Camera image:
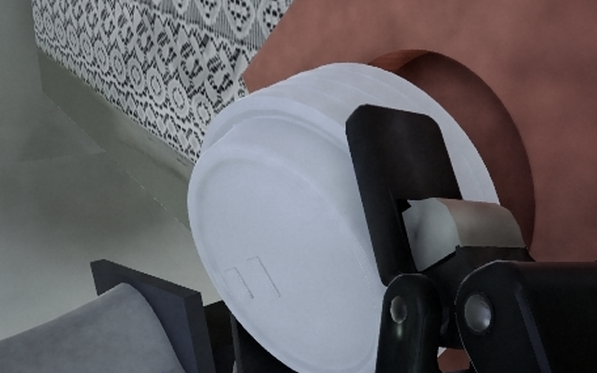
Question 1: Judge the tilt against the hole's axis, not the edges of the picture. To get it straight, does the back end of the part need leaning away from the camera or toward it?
Away from the camera

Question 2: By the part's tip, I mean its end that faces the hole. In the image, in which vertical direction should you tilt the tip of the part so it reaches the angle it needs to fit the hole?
Down

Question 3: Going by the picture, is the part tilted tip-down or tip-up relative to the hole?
tip-up

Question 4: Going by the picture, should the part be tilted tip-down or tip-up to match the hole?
tip-down
